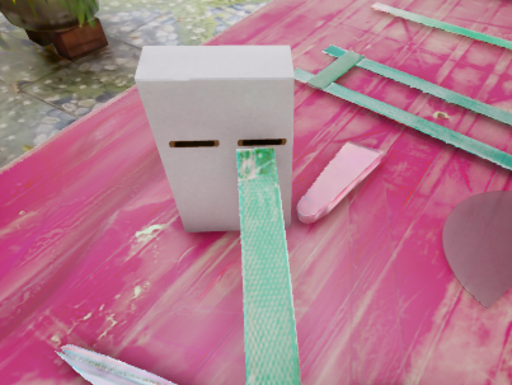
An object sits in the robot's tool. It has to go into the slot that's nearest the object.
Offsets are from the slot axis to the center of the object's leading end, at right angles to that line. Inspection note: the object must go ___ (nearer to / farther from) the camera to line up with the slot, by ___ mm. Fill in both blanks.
Farther from, 5.9 mm
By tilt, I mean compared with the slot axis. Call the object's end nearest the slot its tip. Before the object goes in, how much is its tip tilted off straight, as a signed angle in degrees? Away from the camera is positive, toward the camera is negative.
-3°
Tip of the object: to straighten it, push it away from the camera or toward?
Away
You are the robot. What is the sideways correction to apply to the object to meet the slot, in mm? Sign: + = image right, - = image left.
+3.0 mm
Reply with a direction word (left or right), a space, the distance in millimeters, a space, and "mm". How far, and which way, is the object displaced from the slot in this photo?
left 3.0 mm
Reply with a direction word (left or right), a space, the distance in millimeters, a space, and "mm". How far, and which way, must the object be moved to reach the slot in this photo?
right 3.0 mm
